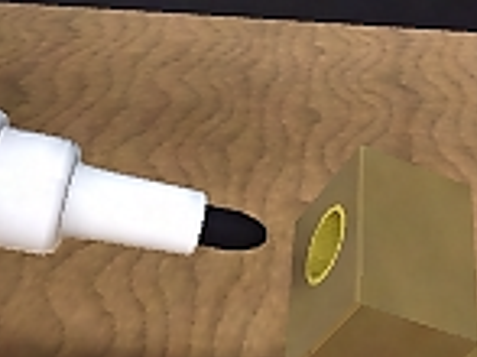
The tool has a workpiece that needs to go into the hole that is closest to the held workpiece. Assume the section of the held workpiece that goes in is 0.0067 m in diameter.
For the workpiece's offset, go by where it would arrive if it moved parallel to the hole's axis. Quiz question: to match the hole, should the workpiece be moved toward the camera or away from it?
Away from it
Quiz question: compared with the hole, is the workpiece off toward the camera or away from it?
Toward it
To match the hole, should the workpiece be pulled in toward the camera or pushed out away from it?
Pushed out
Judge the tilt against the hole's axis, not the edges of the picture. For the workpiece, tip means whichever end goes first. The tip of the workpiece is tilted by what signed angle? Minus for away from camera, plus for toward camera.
+12°
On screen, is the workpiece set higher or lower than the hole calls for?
lower
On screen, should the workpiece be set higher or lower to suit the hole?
higher
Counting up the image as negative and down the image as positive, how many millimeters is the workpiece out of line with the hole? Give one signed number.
+1.2 mm
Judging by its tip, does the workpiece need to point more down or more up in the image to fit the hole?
down
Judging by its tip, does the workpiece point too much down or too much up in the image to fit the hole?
up
